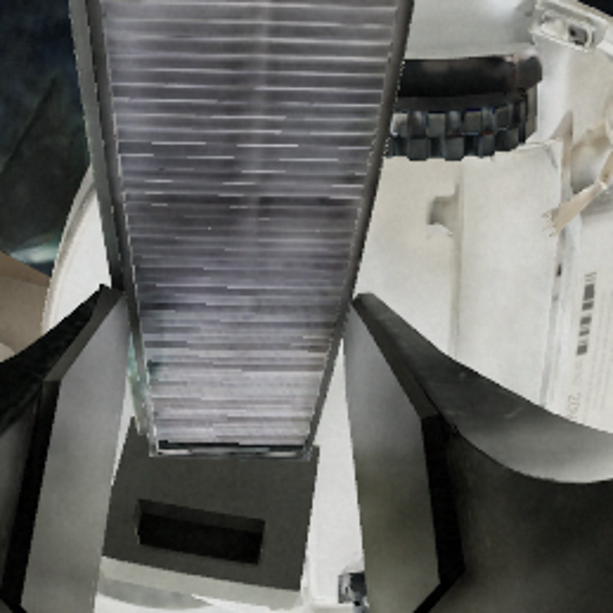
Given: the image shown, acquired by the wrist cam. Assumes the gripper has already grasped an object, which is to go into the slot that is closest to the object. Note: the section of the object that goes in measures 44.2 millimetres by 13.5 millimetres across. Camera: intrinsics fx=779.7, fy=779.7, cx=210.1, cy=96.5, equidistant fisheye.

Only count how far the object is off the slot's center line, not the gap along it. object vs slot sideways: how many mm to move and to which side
9.3 mm, left
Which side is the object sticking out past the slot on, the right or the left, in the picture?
right
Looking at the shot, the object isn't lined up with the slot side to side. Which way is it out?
Right
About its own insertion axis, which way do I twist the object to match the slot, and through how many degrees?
Clockwise, through 9 degrees.
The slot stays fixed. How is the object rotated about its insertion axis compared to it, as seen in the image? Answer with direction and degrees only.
counterclockwise 9 degrees
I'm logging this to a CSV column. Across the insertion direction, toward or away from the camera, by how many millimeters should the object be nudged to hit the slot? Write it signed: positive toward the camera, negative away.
-3.9
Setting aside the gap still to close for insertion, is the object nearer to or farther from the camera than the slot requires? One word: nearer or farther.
nearer
